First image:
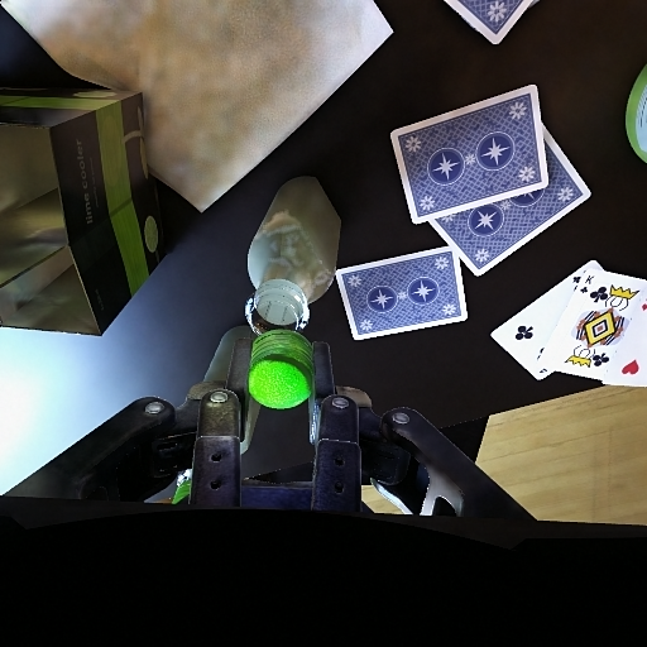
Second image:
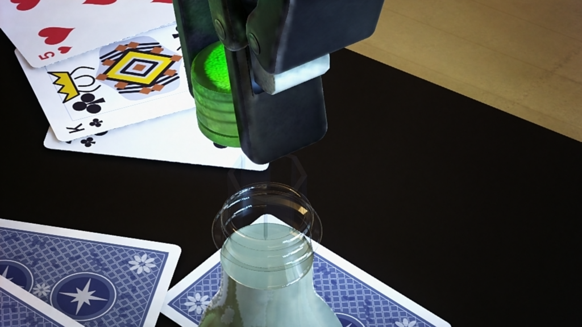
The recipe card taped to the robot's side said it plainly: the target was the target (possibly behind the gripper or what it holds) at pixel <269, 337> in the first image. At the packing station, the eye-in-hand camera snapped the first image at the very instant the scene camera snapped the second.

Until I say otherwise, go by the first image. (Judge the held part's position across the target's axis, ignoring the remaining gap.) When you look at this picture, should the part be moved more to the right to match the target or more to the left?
left
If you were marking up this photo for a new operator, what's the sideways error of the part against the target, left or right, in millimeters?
Right, 6.7 mm
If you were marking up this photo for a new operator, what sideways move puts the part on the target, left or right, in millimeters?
Left, 6.7 mm
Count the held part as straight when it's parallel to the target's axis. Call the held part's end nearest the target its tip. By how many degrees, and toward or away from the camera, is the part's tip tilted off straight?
4 degrees, away from the camera.
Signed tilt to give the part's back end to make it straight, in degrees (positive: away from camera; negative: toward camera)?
+4°
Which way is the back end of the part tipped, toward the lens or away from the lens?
Toward the lens
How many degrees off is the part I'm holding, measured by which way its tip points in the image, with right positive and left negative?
-6°
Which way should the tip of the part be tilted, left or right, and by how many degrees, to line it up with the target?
Right, 6 degrees
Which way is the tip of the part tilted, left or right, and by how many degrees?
Left, 6 degrees
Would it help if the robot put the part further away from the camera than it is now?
Yes
